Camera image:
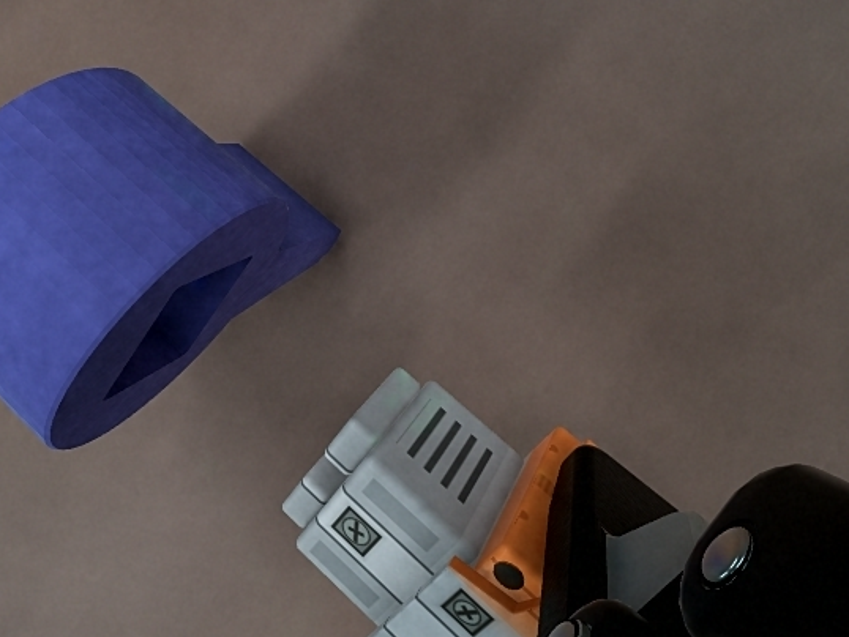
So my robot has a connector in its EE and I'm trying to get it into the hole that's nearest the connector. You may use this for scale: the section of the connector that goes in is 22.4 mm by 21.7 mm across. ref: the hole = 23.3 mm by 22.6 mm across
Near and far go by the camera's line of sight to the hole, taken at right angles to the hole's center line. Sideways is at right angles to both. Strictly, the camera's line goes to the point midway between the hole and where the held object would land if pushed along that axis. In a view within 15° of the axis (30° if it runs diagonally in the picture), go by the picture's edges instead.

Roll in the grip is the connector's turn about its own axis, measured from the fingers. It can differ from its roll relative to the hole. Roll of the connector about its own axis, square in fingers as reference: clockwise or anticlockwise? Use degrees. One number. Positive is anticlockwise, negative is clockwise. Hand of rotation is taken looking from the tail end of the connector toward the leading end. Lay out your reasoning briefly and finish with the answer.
Across its leading end, its midline runs from (306, 477) to (376, 389)
Square in the fingers, that would run from (298, 485) to (383, 382)
So it's rolled about 12° anticlockwise
Answer: +12
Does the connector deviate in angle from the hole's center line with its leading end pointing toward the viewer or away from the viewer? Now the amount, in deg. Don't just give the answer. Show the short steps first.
Leading end at (339, 435)
30 mm back along its center line: (502, 585)
If it were straight, that would be at (502, 583)
The difference has a component of 0.8 px toward the viewer
At about 1.83 px/mm, that's 0.8 / 1.83 = 0.4 mm
Its tail end leans asin(0.4 / 30) = 1° that way, so its leading end points away from the viewer
Answer: Away, 1°
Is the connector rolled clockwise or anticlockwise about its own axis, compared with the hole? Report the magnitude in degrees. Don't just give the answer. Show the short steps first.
Across its leading end, its midline runs from (306, 477) to (376, 389)
Matched to the hole, that would run from (299, 485) to (382, 382)
So it's rolled about 12° anticlockwise
Answer: Anticlockwise, 12°
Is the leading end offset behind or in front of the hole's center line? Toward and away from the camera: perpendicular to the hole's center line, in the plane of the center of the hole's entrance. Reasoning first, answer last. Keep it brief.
Leading end at (339, 435), hole at (181, 324)
Gap along the axis ≈ 29.5 mm
Pushed straight in, it lands at (194, 303)
Its miss has a component of 5.0 px toward the viewer
Scale that way ≈ 1.66 px/mm
Offset = 5.0 / 1.66 = 3.0 mm
Answer: In front
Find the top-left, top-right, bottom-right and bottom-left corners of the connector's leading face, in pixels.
(400, 363), (331, 449), (277, 509), (349, 418)
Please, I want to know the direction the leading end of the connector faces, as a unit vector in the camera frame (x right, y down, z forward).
[-0.75, -0.63, 0.20]
